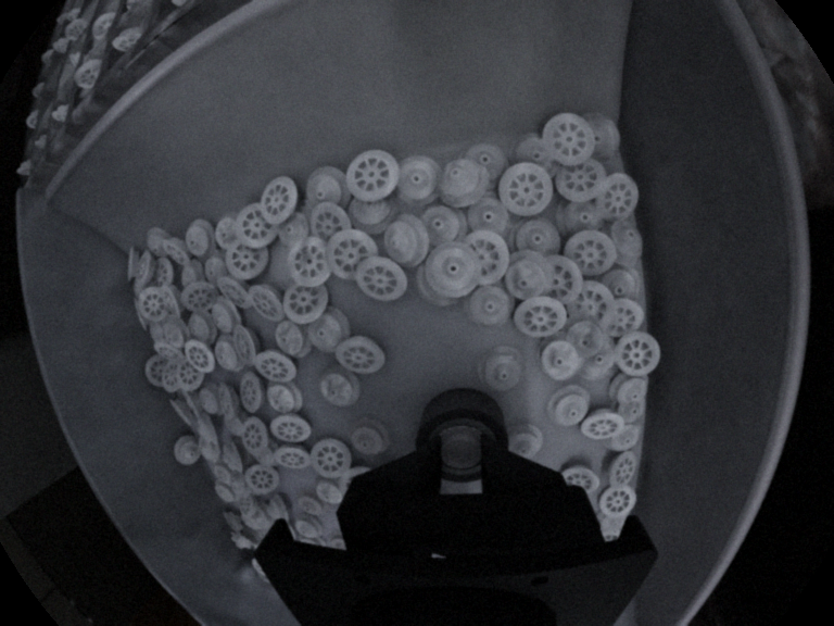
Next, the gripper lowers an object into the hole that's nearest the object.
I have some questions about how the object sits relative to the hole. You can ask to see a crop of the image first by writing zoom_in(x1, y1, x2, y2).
zoom_in(410, 380, 520, 490)
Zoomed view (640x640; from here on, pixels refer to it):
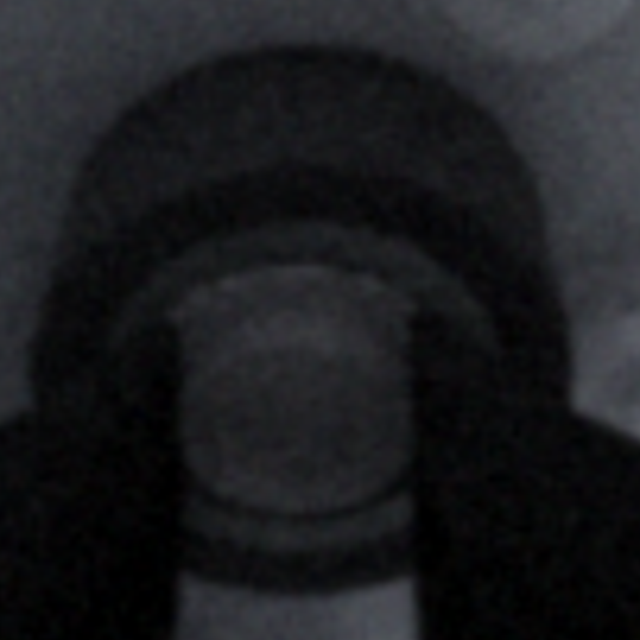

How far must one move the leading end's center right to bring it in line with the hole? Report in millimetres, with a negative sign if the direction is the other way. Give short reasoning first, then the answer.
Leading end at (297, 379), hole at (301, 396)
Gap along the axis ≈ 7.0 mm
Pushed straight in, it lands at (298, 337)
Its miss has a component of 4.0 px left
Scale that way ≈ 10.69 px/mm
Offset = 4.0 / 10.69 = 0.4 mm
So: 0.4

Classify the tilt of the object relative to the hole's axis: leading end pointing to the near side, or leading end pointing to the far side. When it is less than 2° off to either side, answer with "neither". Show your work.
If it were straight, the object would be seen about 34° from end-on
It's seen about 42° from end-on
Its tail end leans 42 - 34 = 8° to the far side, so its leading end points to the near side
So: near side

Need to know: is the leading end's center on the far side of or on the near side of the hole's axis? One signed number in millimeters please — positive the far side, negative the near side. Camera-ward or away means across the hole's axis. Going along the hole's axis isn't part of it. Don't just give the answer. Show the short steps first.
Leading end at (297, 379), hole at (301, 396)
Gap along the axis ≈ 7.0 mm
Pushed straight in, it lands at (298, 337)
Its miss has a component of 59.5 px to the near side
Scale that way ≈ 8.66 px/mm
Offset = 59.5 / 8.66 = 6.9 mm
So: -6.9
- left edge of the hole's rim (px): (136, 394)
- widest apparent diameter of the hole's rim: 329 px
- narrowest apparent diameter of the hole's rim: 262 px
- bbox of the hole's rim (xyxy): [136, 258, 465, 522]
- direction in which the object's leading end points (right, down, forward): [0.12, -0.32, 0.94]
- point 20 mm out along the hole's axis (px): (297, 526)
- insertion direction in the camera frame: [0.13, -0.20, 0.97]
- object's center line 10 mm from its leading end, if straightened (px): (295, 443)
